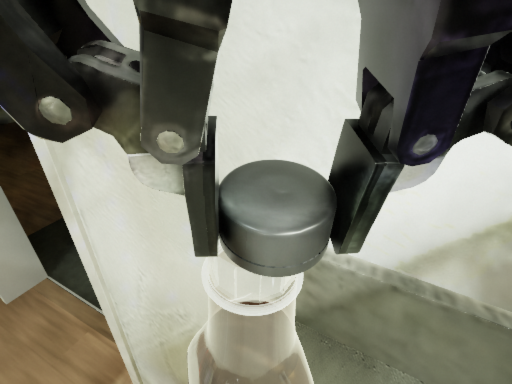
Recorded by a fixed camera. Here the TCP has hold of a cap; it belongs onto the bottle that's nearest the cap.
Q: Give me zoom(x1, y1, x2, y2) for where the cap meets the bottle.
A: zoom(140, 130, 360, 350)
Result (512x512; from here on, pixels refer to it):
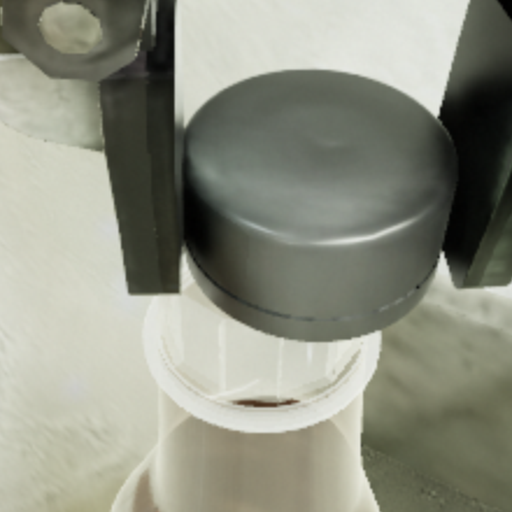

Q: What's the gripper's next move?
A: Tilt the cap's upper end 5.0 degrees away from the camera, pivoting on its bottom. Move the cap 6.8 mm left. Then push it straight on.
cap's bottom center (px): [310, 235]
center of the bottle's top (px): [264, 248]
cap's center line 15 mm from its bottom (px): [319, 156]
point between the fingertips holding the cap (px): [312, 242]
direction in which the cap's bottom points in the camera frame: [-0.04, 0.80, 0.59]
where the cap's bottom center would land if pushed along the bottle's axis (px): [309, 251]
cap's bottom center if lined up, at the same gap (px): [265, 231]
